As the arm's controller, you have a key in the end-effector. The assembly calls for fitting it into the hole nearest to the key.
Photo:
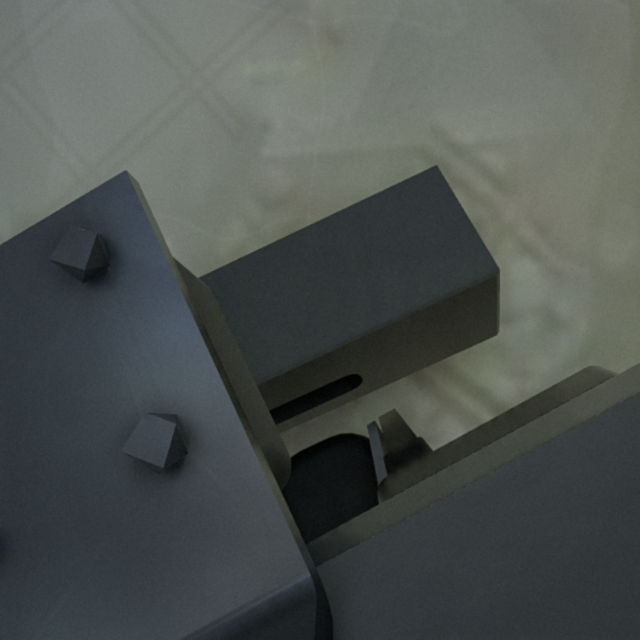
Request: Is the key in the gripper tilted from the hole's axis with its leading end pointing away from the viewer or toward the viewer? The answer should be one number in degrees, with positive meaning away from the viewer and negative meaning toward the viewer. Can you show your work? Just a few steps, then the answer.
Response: Leading end at (316, 444)
10 mm back along its center line: (334, 485)
If it were straight, that would be at (332, 485)
The difference has a component of 1.0 px away from the viewer
At about 1.08 px/mm, that's 1.0 / 1.08 = 0.9 mm
Its rear end leans asin(0.9 / 10) = 5° that way, so its leading end points toward the viewer
Answer: -5

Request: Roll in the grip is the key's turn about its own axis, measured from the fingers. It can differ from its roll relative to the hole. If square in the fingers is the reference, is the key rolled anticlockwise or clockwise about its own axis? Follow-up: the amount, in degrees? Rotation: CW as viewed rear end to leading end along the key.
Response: Clockwise, 5 deg

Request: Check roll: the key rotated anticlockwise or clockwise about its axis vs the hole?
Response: Clockwise

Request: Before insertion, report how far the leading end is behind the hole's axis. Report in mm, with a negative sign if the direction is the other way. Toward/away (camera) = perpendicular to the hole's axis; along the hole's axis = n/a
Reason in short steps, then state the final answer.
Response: Leading end at (316, 444), hole at (304, 403)
Gap along the axis ≈ 7.2 mm
Pushed straight in, it lands at (305, 415)
Its miss has a component of 11.7 px away from the viewer
Scale that way ≈ 1.54 px/mm
Offset = 11.7 / 1.54 = 7.6 mm
Answer: +7.6

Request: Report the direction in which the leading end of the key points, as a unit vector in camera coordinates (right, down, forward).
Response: [-0.39, -0.84, 0.36]

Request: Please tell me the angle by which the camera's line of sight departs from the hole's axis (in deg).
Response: 69 deg

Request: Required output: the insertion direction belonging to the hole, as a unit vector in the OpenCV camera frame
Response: [-0.35, -0.82, 0.45]

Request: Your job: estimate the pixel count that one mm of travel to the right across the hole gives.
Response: 4.6
